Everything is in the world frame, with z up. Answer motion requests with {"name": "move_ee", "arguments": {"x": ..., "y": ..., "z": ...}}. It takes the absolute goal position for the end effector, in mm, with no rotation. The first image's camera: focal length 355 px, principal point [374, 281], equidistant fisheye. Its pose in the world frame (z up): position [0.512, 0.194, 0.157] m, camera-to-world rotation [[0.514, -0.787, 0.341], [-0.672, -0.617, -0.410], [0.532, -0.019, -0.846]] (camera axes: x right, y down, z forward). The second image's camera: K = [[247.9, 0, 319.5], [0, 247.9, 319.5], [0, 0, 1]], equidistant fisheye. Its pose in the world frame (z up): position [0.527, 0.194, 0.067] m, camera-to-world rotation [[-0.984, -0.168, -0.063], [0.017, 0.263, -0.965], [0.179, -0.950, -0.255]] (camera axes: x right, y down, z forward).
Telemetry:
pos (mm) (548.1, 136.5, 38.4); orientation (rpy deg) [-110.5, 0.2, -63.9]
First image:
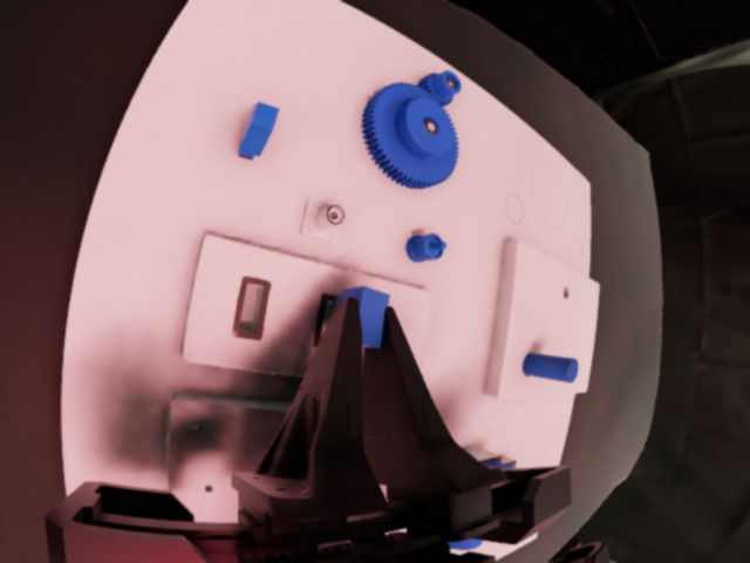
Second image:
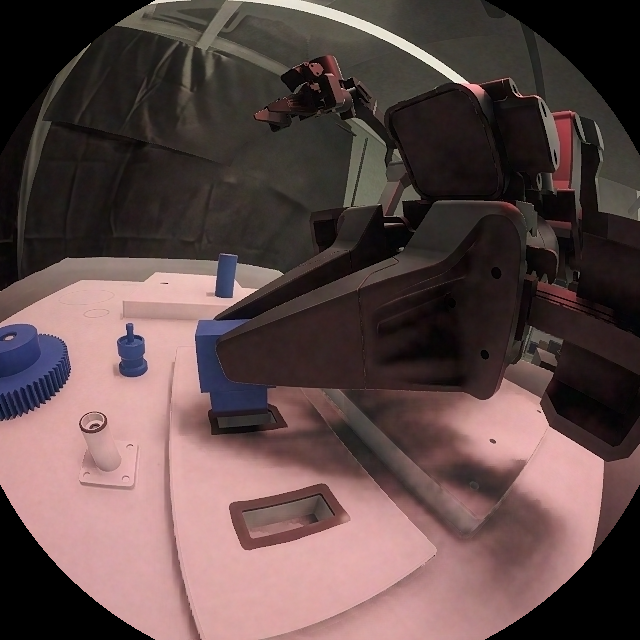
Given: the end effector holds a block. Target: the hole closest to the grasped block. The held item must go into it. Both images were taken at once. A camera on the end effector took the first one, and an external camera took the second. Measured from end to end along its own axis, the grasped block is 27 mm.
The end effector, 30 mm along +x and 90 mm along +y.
{"name": "move_ee", "arguments": {"x": 578.1, "y": 226.5, "z": 38.4}}
